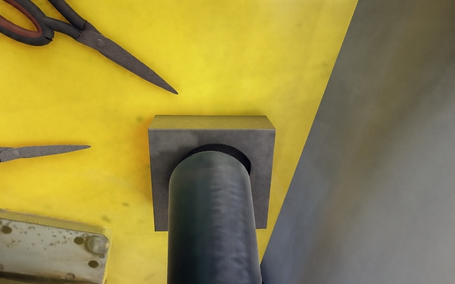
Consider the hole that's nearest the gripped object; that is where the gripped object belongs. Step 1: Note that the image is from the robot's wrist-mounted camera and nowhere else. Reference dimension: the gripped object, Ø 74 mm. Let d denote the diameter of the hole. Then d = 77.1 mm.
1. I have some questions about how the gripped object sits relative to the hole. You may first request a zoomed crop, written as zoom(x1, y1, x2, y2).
zoom(110, 94, 300, 284)
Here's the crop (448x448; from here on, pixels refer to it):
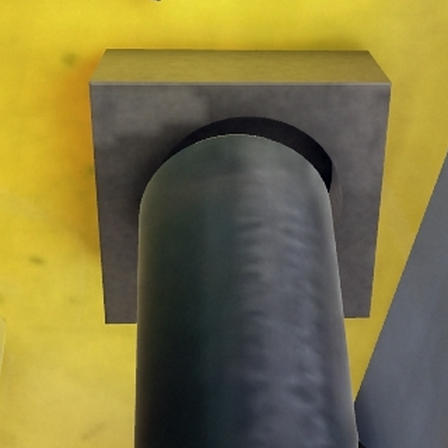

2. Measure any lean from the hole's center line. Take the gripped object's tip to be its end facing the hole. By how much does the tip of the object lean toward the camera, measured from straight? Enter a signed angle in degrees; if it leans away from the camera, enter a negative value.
5°

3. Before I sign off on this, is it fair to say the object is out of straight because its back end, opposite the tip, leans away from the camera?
Yes

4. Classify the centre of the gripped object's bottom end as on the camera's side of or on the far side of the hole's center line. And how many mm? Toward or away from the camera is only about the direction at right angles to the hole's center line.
camera's side, 0.5 mm
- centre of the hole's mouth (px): (247, 206)
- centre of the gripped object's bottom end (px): (235, 212)
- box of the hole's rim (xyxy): [149, 116, 341, 288]
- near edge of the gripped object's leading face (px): (230, 132)
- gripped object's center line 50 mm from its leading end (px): (240, 298)
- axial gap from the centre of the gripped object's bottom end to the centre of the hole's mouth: 4.9 mm
